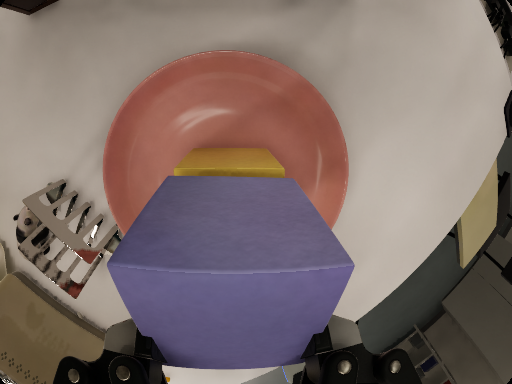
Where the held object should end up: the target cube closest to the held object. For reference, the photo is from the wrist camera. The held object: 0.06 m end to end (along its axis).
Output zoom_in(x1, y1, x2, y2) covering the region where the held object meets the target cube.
zoom_in(110, 30, 370, 290)
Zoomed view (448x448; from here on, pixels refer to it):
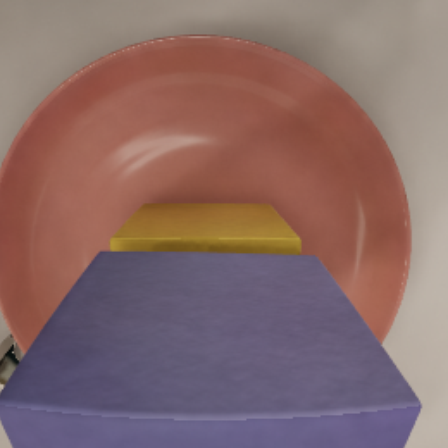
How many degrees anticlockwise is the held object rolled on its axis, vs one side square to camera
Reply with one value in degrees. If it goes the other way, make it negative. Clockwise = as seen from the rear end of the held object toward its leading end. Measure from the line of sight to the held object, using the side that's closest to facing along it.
0
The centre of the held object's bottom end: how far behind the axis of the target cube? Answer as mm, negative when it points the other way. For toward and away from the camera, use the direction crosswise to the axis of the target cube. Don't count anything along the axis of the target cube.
-1
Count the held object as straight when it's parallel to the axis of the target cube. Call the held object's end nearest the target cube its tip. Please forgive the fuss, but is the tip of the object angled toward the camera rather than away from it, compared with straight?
Yes
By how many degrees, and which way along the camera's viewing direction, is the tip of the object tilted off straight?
2° toward the camera
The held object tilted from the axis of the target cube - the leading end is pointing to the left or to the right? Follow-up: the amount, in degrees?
0°
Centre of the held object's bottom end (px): [206, 345]
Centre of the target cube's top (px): [205, 327]
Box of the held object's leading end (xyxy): [98, 249, 318, 414]
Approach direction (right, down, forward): [-0.11, -0.36, 0.93]
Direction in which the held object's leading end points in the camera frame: [-0.10, -0.40, 0.91]
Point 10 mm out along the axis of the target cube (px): [205, 342]
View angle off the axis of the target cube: 29°
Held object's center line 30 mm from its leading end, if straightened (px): [207, 413]
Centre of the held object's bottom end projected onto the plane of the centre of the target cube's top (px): [206, 325]
